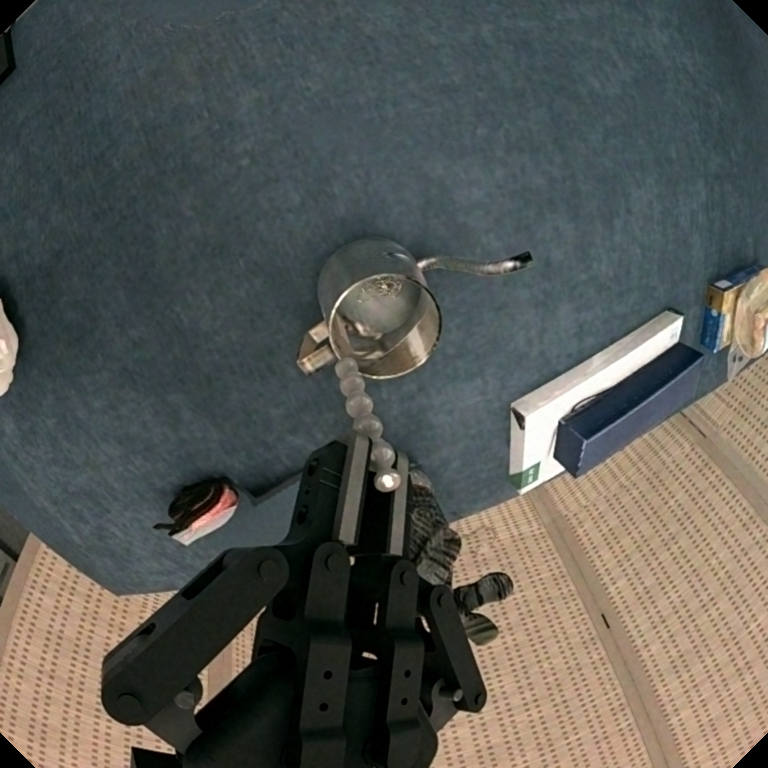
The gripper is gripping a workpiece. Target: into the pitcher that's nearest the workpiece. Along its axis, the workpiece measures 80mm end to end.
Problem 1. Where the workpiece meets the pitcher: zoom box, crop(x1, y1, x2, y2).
crop(140, 200, 440, 500)
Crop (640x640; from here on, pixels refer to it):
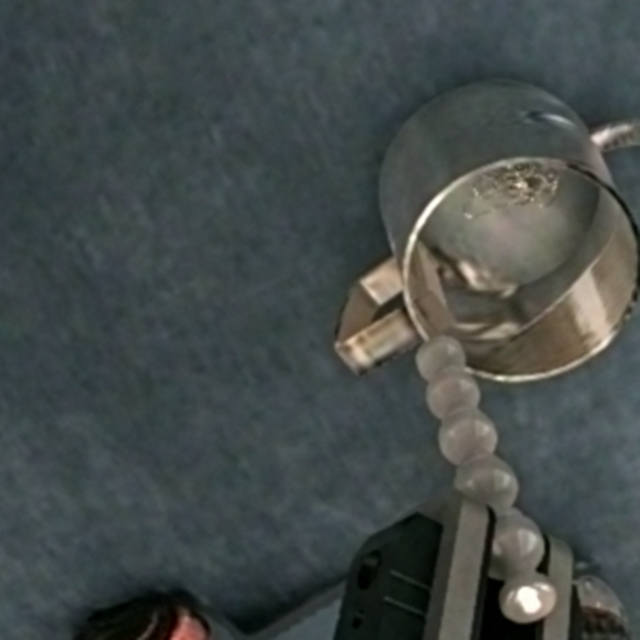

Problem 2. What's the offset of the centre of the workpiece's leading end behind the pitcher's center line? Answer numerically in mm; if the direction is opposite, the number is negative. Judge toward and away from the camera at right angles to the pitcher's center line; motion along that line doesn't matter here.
1.6

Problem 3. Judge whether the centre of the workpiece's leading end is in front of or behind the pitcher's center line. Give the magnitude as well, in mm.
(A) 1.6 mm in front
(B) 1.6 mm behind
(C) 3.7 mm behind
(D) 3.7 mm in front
B

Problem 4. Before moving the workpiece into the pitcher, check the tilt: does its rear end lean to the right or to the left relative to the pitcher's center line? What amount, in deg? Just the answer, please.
right, 6.3°

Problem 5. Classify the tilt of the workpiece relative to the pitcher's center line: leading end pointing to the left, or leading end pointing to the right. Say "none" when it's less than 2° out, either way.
left
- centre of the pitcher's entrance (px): (525,275)

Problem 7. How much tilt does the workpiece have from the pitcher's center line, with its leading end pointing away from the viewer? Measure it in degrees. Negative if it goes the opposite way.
1.1
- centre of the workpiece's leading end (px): (439,355)
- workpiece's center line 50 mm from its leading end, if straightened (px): (457,498)

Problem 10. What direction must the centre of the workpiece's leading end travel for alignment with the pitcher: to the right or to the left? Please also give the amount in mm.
right, 24.9 mm

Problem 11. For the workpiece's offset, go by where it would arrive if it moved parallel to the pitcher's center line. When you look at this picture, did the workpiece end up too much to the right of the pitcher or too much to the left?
left
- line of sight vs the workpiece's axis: 28.5°
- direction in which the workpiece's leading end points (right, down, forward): [-0.25, -0.49, 0.83]
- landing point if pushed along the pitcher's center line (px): (433,304)
